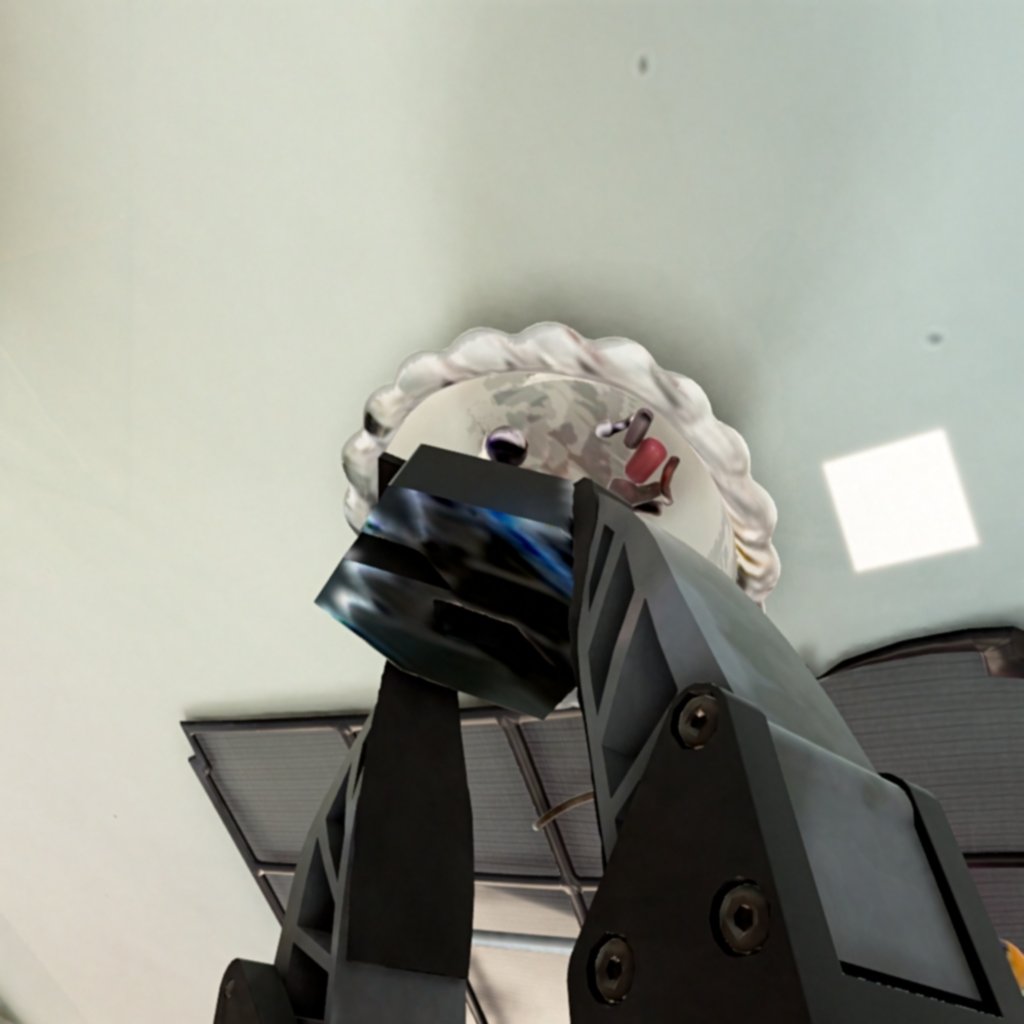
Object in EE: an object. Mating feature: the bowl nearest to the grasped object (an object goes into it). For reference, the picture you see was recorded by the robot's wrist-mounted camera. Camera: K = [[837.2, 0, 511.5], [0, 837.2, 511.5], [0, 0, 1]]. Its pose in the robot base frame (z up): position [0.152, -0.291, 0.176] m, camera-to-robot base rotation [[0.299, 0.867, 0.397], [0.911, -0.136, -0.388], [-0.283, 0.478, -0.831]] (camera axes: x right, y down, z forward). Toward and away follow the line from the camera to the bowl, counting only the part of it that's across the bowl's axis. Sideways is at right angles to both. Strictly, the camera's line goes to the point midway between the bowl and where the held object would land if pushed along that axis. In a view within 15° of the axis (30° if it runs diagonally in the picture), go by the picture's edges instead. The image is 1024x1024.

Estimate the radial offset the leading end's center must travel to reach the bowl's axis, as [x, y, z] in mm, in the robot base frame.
[6.1, 5.1, 0.0]

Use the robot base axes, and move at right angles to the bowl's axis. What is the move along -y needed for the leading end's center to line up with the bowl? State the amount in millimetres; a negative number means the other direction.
-5.1

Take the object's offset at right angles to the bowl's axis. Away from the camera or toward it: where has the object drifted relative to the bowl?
Toward it

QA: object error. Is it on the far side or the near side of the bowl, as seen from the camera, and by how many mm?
Near side, 1.3 mm

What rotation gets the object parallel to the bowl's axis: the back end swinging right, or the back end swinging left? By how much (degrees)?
1 deg left

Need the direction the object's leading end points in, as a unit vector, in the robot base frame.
[-0.02, -0.01, -1.00]

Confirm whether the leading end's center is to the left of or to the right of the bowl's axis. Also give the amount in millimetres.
7.9 mm left

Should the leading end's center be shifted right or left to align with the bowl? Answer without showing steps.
Right

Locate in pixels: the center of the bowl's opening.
x=544, y=547

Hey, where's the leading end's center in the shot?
x=494, y=554

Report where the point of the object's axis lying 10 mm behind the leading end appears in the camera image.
x=478, y=584

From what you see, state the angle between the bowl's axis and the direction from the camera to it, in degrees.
35

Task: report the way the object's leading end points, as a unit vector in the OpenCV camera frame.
[0.27, -0.49, 0.83]

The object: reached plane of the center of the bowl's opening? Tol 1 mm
No

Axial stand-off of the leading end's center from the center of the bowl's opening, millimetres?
11.7 mm

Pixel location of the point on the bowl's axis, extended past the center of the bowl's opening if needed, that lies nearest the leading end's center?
x=528, y=578

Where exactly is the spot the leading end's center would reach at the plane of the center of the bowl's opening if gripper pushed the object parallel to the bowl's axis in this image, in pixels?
x=511, y=524
